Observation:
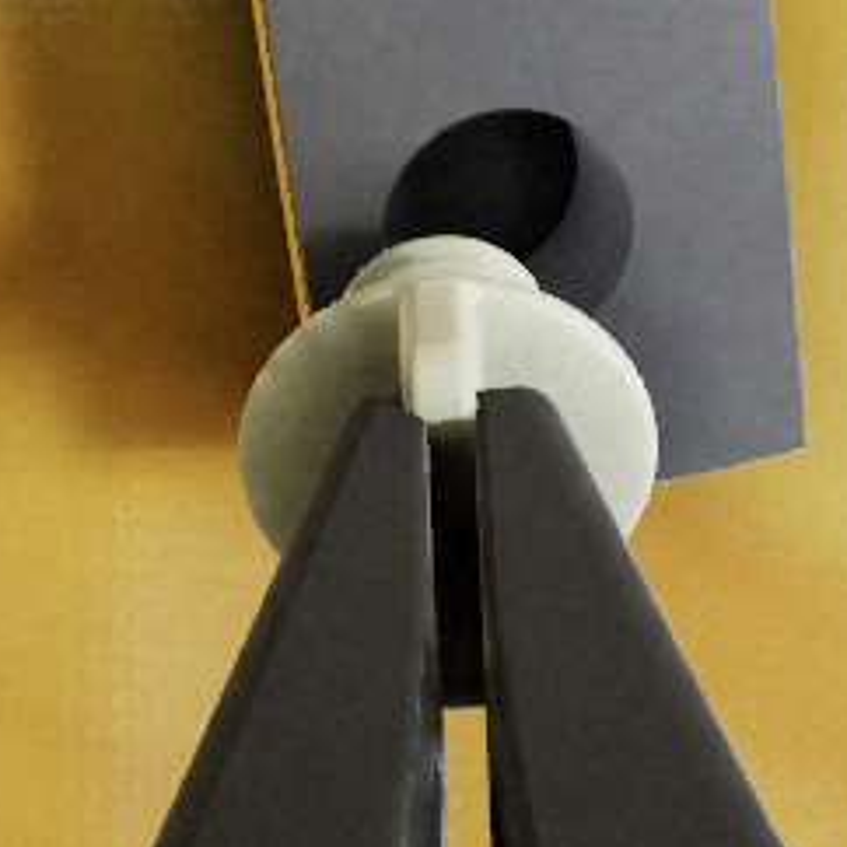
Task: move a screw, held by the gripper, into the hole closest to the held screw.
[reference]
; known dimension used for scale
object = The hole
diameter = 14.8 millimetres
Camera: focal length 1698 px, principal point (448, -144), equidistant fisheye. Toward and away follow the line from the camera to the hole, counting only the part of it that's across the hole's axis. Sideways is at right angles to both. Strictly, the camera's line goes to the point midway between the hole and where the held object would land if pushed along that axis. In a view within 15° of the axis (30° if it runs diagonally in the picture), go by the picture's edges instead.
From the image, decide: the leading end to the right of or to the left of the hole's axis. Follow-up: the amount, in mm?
Left, 5.6 mm

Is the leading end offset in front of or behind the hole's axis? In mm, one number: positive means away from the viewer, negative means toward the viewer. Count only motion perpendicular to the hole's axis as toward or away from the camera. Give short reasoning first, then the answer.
Leading end at (443, 316), hole at (509, 233)
Gap along the axis ≈ 2.8 mm
Pushed straight in, it lands at (436, 300)
Its miss has a component of 22.3 px away from the viewer
Scale that way ≈ 16.14 px/mm
Offset = 22.3 / 16.14 = 1.4 mm
Answer: 1.4

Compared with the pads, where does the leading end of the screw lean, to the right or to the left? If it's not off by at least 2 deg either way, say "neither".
neither

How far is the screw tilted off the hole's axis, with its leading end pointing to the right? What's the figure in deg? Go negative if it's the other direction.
11

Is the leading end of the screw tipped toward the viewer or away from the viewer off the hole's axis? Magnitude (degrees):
Toward, 4 deg

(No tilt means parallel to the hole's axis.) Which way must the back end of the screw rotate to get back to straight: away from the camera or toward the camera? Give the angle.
Toward the camera, 4°
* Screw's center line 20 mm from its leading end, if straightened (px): (513, 460)
